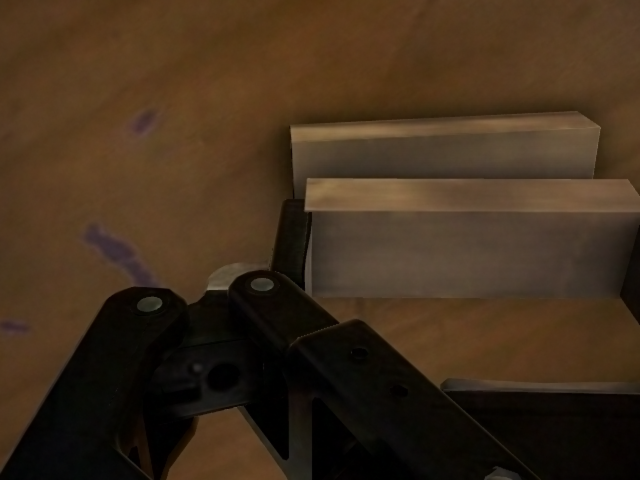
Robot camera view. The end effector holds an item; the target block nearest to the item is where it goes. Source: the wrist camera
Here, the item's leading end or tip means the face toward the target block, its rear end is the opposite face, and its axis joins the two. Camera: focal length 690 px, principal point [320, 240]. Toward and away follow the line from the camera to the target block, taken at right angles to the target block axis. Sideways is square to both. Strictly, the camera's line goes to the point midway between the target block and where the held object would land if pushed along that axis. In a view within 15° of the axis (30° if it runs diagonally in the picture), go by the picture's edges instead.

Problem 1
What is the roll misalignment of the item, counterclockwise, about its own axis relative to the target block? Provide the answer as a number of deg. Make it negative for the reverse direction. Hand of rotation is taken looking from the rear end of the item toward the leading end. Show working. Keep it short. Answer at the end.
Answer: Across its leading end, its midline runs from [307, 221] to [615, 222]
Matched to the target block, that would run from [307, 223] to [616, 220]
So it's rolled about 1° clockwise
Answer: -1

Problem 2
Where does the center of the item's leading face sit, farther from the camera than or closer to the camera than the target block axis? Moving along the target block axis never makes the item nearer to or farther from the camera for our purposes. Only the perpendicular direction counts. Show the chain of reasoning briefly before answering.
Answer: Leading end at [460, 222], target block at [445, 181]
Gap along the axis ≈ 6.4 mm
Pushed straight on, it lands at [454, 211]
Its miss has a component of 30.4 px farther from the camera
Scale that way ≈ 3.58 px/mm
Offset = 30.4 / 3.58 = 8.5 mm
Answer: farther

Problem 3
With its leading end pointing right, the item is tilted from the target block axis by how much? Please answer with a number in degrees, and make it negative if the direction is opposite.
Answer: 9

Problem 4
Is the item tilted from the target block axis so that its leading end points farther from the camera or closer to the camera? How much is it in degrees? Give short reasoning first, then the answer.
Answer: Leading end at [460, 222]
10 mm back along its center line: [467, 245]
If it were straight, that would be at [471, 239]
The difference has a component of 2.9 px farther from the camera
At about 3.74 px/mm, that's 2.9 / 3.74 = 0.8 mm
Its rear end leans asin(0.8 / 10) = 5° that way, so its leading end points closer to the camera
Answer: 5° closer
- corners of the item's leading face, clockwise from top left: [306, 177], [628, 178], [604, 263], [307, 261]
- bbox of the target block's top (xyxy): [289, 125, 602, 235]
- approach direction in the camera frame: [-0.06, -0.44, 0.90]
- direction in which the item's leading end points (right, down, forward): [0.02, -0.56, 0.83]
